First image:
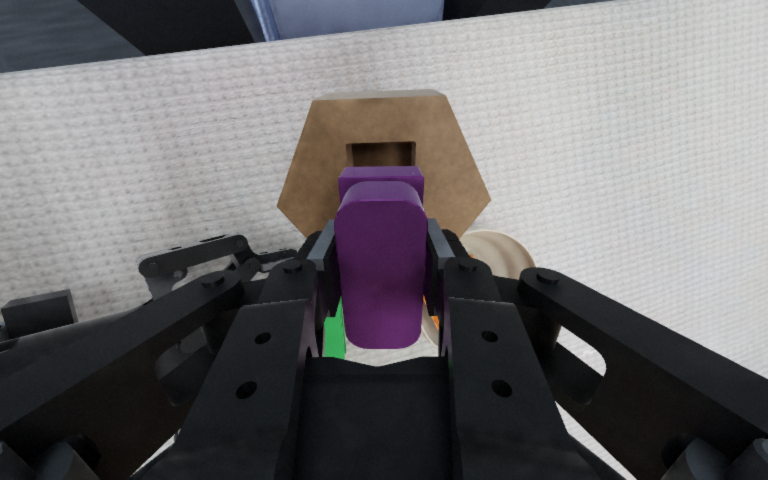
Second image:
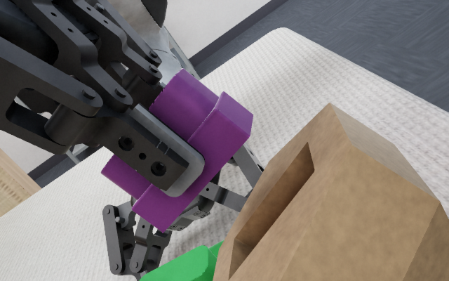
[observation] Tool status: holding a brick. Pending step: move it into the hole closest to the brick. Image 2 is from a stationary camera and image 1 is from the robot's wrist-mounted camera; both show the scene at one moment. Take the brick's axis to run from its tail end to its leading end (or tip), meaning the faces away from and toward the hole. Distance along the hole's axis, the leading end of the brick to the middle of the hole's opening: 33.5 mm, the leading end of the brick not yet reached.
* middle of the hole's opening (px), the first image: (383, 203)
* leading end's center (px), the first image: (382, 235)
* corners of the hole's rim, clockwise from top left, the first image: (345, 143), (416, 141), (412, 250), (357, 252)
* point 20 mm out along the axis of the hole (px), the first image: (382, 220)
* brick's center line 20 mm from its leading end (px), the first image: (382, 256)
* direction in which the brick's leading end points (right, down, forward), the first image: [0.00, -0.45, 0.89]
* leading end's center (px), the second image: (208, 172)
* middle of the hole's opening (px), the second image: (268, 209)
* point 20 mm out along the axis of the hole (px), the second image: (233, 187)
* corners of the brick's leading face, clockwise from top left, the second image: (253, 114), (250, 136), (162, 233), (177, 200)
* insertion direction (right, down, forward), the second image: [0.85, 0.52, 0.10]
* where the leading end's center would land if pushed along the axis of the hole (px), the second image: (268, 209)
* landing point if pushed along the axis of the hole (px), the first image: (383, 203)

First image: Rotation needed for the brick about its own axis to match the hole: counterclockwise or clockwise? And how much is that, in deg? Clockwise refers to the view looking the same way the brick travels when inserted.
counterclockwise, 1°

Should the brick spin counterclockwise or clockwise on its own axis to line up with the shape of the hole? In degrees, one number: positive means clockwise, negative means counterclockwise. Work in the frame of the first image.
-1

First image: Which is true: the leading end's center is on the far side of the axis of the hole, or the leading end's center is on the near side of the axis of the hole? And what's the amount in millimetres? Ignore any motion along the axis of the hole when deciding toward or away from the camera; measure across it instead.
near side, 0.1 mm

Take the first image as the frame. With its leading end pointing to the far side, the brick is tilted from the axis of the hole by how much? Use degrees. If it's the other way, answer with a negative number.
7

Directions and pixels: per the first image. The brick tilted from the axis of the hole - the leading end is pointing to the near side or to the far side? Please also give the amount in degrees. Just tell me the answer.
far side, 7°

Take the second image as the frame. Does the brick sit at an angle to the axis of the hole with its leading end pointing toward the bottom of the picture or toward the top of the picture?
down

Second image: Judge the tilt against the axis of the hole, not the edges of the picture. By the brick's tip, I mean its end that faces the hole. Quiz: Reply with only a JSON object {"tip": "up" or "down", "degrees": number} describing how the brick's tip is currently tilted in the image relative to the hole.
{"tip": "down", "degrees": 6}

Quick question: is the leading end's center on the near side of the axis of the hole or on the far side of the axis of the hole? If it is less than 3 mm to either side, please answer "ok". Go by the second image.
ok
